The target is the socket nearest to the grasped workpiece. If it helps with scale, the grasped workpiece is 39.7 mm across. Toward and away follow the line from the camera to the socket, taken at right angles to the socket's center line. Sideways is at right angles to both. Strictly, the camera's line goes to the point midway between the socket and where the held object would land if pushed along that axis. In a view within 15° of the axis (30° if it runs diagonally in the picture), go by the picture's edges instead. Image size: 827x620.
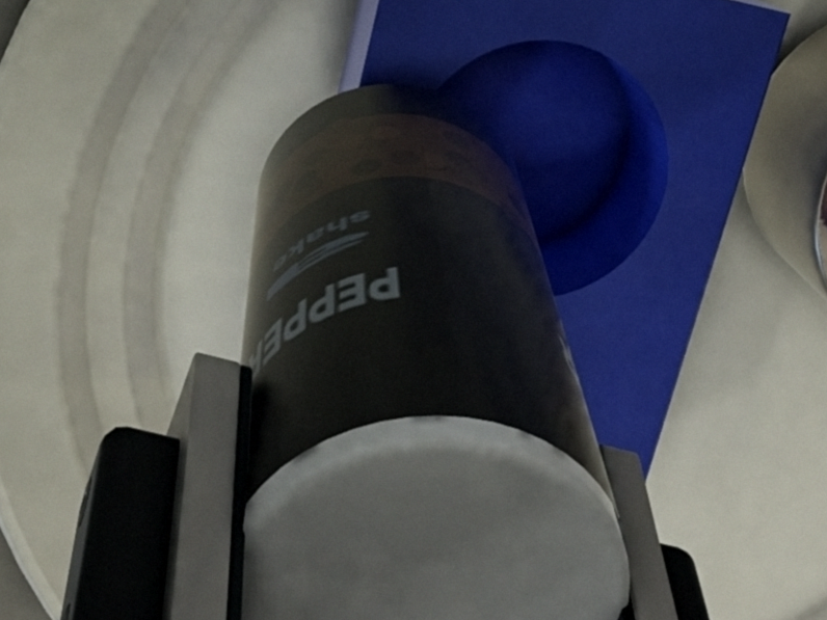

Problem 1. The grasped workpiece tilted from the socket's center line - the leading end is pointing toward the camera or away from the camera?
Toward
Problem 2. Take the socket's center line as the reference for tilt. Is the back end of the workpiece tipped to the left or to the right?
left
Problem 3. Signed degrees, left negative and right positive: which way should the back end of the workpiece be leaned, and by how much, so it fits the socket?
+7°
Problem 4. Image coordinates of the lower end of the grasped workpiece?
(389, 204)
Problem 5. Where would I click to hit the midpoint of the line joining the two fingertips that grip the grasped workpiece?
(398, 479)
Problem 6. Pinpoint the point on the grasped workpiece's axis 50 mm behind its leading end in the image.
(407, 389)
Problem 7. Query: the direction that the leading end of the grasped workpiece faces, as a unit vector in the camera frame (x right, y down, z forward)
[-0.08, -0.44, 0.89]
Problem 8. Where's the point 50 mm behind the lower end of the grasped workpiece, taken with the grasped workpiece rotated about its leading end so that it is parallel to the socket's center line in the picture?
(430, 330)
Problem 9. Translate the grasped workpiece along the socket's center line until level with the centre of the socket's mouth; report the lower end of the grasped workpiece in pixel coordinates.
(386, 193)
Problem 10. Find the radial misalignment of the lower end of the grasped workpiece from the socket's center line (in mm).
24.1 mm
